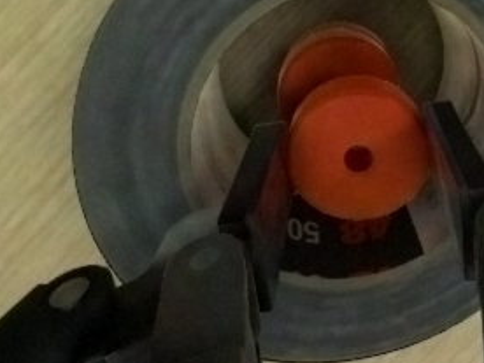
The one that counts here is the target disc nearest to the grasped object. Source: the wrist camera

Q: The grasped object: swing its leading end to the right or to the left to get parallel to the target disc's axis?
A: Left

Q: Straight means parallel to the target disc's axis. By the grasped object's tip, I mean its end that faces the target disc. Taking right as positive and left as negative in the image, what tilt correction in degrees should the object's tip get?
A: -8°

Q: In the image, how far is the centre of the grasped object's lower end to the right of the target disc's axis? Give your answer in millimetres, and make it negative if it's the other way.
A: 1.5

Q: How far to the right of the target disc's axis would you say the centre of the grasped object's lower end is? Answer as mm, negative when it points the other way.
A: 1.5

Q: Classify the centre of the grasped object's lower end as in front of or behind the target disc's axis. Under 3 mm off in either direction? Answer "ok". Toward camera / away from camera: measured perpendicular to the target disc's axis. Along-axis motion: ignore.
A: Behind

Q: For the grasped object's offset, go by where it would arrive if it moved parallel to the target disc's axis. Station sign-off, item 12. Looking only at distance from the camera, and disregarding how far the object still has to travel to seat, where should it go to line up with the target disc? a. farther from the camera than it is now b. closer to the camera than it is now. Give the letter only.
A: b
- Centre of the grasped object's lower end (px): (357, 136)
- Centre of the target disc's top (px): (340, 96)
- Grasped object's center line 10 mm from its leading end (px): (358, 158)
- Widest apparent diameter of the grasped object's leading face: 135 px
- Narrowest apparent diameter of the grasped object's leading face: 122 px
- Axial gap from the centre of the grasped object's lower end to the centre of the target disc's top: 11.9 mm
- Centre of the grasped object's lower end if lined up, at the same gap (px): (345, 116)
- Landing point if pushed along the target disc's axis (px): (351, 115)
